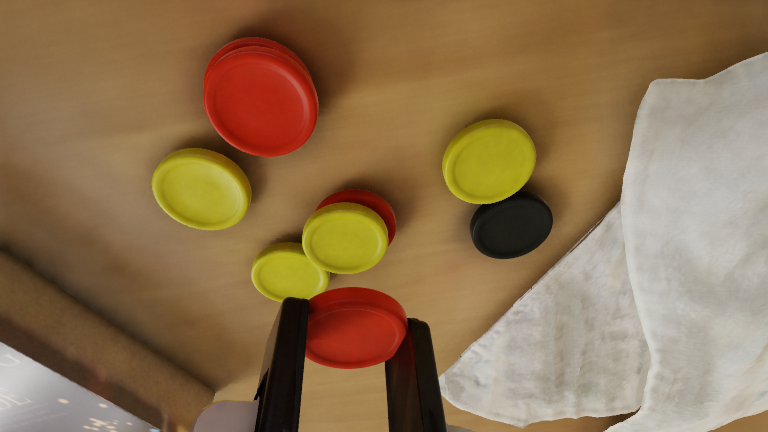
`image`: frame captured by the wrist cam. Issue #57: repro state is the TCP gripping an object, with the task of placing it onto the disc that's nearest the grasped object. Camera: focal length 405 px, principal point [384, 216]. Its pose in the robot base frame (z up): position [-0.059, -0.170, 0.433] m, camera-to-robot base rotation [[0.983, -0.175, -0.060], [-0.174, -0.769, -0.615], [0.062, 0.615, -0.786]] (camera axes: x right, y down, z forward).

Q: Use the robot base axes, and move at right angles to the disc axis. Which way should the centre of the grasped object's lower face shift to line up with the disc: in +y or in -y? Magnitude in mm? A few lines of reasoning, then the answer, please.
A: Move right ≈ -2.1 mm, along [0.97, -0.24, 0.00]
Move away from the camera ≈ 5.5 mm, along [-0.24, -0.97, 0.00]
y: -2.1 × -0.24 + 5.5 × -0.97 = -4.8 mm
=> -y, 4.8 mm
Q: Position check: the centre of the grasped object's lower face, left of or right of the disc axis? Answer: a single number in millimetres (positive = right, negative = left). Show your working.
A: Leading end at [351, 322], disc at [345, 245]
Gap along the axis ≈ 38.7 mm
Pushed straight on, it lands at [351, 233]
Its miss has a component of 5.9 px right
Scale that way ≈ 2.76 px/mm
Offset = 5.9 / 2.76 = 2.1 mm
=> 2.1
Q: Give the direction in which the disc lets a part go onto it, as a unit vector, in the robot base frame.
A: [0.00, 0.00, -1.00]
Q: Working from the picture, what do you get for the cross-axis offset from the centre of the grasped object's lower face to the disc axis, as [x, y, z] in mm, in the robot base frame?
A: [-3.4, -4.8, 0.0]
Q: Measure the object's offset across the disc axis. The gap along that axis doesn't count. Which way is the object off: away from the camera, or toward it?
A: toward
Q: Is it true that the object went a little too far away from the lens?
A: No
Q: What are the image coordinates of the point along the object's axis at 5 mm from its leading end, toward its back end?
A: [351, 337]
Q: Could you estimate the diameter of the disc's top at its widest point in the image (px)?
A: 87 px
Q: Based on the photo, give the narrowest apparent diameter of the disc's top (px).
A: 64 px
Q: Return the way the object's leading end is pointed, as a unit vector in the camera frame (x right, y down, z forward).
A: [-0.07, -0.63, 0.77]
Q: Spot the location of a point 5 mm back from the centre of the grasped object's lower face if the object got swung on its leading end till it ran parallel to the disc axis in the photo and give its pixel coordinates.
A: [351, 337]
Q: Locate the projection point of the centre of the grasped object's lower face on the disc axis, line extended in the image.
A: [343, 334]
